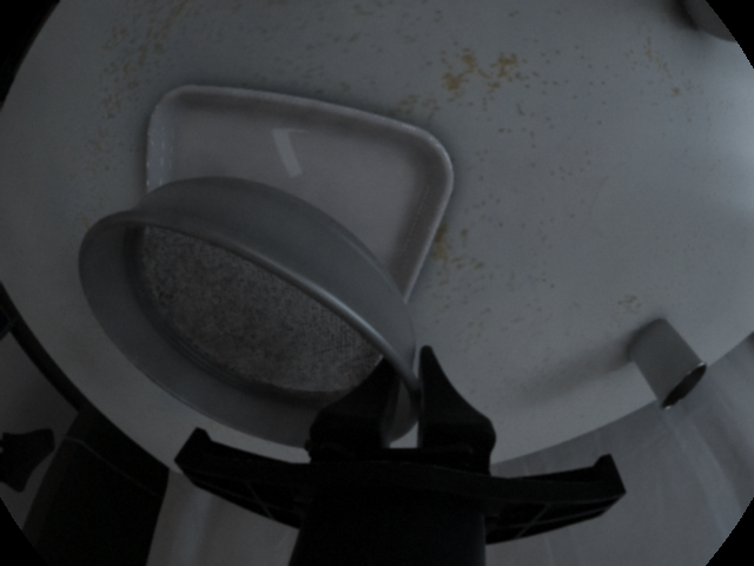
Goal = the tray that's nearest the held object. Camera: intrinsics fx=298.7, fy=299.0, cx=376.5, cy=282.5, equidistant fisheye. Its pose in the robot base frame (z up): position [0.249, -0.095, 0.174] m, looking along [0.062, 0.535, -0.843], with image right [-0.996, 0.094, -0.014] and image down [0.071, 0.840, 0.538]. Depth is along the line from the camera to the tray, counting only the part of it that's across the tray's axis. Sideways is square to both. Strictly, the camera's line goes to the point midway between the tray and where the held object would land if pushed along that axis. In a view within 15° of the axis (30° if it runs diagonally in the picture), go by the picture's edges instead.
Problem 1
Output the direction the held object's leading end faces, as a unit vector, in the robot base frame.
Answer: [-0.14, -0.16, -0.98]
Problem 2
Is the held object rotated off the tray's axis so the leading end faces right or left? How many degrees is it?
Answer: 0°
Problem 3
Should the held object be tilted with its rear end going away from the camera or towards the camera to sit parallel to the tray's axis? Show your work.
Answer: Leading end at [255, 319]
30 mm back along its center line: [236, 357]
If it were straight, that would be at [239, 352]
The difference has a component of 6.5 px away from the camera
At about 1.02 px/mm, that's 6.5 / 1.02 = 6.4 mm
Its rear end leans asin(6.4 / 30) = 12° that way, so its leading end points towards the camera
Answer: towards
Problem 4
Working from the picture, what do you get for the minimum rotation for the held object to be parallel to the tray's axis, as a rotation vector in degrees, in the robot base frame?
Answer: [9, -8, 0]
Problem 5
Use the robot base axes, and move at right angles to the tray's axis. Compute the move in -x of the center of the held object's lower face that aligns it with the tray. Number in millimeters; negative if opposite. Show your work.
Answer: Move right ≈ -3.8 mm, along [-0.76, 0.65, 0.00]
Move away from the camera ≈ 1.5 mm, along [0.65, 0.76, 0.00]
x: -3.8 × -0.76 + 1.5 × 0.65 = 3.9 mm
Answer: -3.9
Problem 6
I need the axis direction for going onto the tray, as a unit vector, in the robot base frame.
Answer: [0.00, 0.00, -1.00]
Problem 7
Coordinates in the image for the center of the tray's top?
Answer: [262, 295]
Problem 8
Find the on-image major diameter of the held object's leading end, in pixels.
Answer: 297 px
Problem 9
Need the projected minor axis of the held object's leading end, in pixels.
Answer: 184 px
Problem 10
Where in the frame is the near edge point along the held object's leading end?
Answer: [321, 208]
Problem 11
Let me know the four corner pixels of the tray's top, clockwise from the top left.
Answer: [151, 84], [470, 146], [354, 419], [174, 369]
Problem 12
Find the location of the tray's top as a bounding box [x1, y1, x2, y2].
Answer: [151, 84, 470, 419]
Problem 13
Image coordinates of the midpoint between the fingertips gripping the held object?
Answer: [410, 362]
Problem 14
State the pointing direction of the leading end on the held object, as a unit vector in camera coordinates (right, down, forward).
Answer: [0.14, -0.67, 0.73]
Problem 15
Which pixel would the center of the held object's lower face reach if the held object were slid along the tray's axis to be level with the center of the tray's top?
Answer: [267, 296]
